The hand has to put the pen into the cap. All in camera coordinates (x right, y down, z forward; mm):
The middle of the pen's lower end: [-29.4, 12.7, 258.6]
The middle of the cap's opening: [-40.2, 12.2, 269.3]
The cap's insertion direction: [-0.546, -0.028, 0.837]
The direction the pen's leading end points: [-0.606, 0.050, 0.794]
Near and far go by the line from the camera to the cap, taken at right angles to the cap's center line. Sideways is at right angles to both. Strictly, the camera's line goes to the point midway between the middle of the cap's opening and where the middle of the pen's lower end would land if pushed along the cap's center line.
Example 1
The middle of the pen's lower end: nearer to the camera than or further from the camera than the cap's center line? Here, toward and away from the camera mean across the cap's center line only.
further
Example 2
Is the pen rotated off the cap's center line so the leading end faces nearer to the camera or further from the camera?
nearer
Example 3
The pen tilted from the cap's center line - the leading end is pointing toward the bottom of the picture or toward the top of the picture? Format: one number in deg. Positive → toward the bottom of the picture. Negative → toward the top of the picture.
5
